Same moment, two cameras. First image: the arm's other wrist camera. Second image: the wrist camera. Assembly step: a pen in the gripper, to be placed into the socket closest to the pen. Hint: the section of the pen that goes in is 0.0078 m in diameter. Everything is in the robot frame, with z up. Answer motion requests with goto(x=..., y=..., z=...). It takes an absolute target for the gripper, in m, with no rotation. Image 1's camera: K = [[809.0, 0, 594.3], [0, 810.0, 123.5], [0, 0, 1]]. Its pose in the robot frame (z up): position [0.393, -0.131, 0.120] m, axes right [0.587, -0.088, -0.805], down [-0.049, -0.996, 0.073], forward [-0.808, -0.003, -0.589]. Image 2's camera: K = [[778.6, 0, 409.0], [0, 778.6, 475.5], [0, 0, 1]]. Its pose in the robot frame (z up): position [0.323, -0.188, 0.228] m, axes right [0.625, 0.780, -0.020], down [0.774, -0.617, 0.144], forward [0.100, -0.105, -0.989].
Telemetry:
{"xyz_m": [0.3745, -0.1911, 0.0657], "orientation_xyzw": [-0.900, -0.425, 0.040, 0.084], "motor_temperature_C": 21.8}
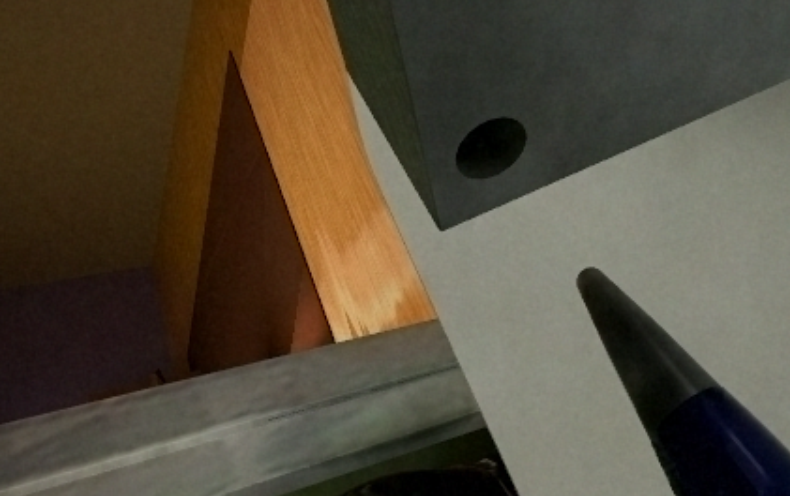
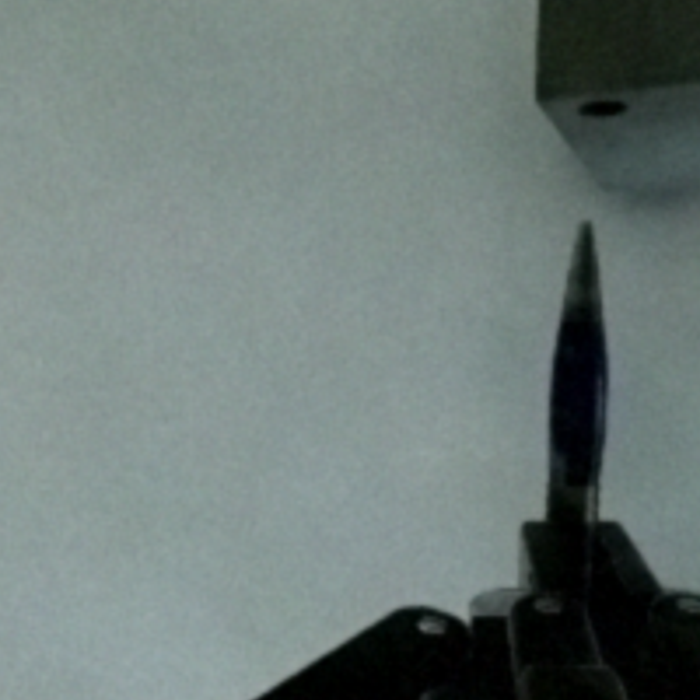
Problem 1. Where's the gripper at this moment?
[0.3745, -0.1911, 0.0657]
